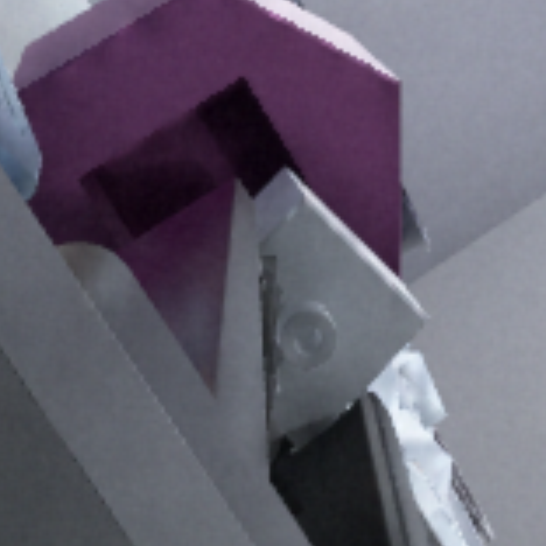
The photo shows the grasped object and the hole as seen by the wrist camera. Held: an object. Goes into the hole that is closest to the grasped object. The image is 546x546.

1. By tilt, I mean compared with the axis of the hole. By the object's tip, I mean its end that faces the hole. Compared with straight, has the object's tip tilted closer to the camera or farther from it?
Farther from the camera.
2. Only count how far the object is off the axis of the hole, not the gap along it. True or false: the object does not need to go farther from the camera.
True
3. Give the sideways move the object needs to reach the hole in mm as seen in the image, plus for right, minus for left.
-4.9 mm
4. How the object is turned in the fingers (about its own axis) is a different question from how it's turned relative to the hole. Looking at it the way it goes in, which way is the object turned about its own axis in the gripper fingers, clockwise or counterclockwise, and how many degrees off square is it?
12° counterclockwise
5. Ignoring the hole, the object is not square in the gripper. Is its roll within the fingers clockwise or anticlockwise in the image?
Anticlockwise
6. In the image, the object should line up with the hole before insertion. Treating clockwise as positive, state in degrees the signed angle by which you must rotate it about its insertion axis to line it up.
+14°
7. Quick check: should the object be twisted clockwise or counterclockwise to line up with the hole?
clockwise
